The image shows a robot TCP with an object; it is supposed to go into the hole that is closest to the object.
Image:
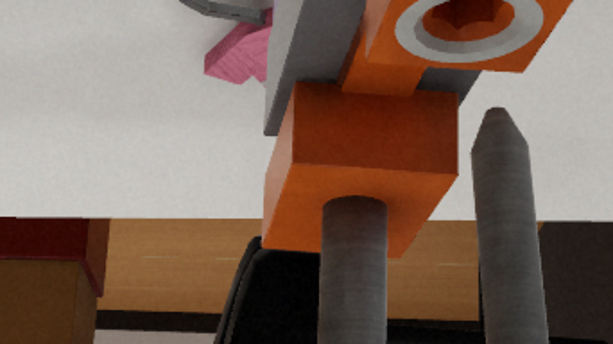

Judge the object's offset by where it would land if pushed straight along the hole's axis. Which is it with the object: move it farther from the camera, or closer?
Move it closer to the camera, 7 mm.
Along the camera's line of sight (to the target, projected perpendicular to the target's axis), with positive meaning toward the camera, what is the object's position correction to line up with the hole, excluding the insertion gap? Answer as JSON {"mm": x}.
{"mm": 7}
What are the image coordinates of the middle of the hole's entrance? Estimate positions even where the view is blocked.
[467, 26]
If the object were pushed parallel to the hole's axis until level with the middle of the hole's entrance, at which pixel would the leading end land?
[494, 59]
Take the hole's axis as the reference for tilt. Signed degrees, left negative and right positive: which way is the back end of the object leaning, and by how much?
+4°
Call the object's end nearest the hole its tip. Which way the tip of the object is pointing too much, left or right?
It points too much to the left.
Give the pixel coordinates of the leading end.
[495, 109]
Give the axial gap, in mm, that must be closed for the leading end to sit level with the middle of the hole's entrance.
6 mm
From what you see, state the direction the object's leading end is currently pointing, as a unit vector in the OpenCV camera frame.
[0.04, -0.95, 0.32]
